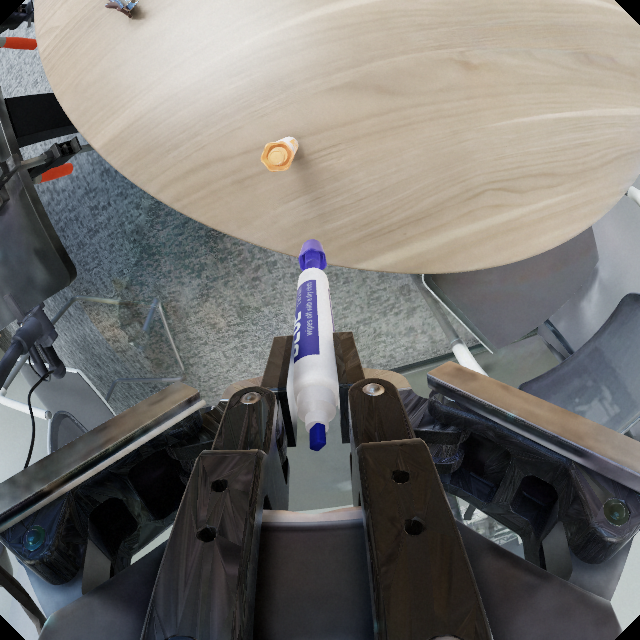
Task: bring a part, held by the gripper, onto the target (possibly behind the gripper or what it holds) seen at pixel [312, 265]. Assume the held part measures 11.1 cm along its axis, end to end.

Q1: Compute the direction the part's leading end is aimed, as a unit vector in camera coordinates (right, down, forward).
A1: [-0.03, -0.52, 0.85]
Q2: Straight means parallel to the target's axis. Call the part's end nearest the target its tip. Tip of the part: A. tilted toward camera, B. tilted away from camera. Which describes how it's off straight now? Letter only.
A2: B
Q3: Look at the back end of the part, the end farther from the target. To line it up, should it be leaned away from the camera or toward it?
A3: Away
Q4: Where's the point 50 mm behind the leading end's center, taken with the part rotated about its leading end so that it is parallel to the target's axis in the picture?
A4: (314, 336)
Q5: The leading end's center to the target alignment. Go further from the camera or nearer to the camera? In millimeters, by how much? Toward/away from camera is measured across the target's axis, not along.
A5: further, 2 mm
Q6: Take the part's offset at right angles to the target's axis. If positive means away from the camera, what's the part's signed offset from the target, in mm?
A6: -2 mm
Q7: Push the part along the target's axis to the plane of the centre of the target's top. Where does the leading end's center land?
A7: (312, 262)
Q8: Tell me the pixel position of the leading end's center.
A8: (313, 281)
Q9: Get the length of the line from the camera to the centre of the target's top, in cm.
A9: 19.7 cm
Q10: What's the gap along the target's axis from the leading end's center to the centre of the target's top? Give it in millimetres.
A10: 25 mm
